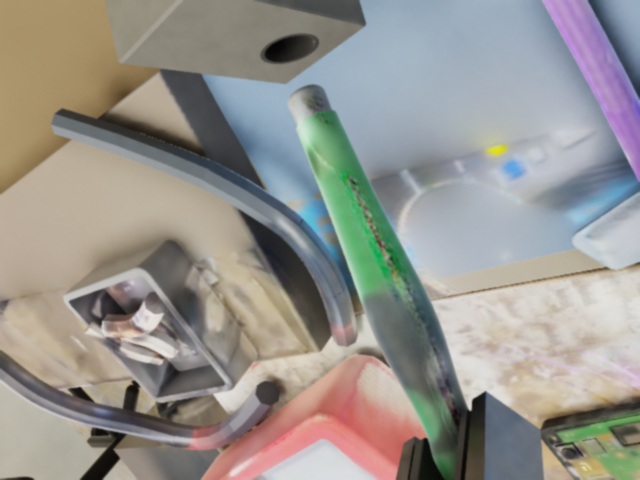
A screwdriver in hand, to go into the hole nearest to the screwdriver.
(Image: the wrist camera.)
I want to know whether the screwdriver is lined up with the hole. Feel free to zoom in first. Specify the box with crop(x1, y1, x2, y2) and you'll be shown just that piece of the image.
crop(140, 0, 460, 320)
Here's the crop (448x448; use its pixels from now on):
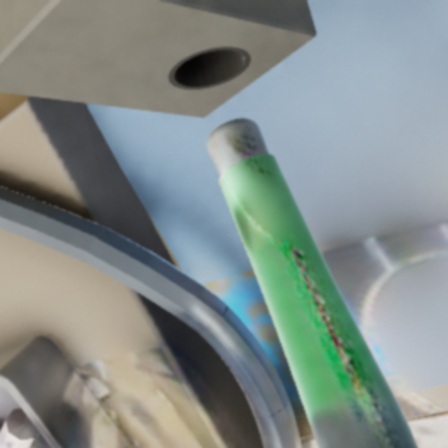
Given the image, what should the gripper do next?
Tilt the screwdriver's back end 8° left, pivoting on its leading end. Then guide it straight in.
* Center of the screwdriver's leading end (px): (229, 129)
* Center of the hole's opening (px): (209, 69)
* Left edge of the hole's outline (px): (174, 78)
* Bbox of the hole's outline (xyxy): [174, 50, 245, 86]
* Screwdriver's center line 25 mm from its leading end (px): (286, 259)
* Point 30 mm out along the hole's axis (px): (253, 231)
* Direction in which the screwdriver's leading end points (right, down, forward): [-0.39, -0.90, 0.18]
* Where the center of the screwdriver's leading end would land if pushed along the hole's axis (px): (212, 68)
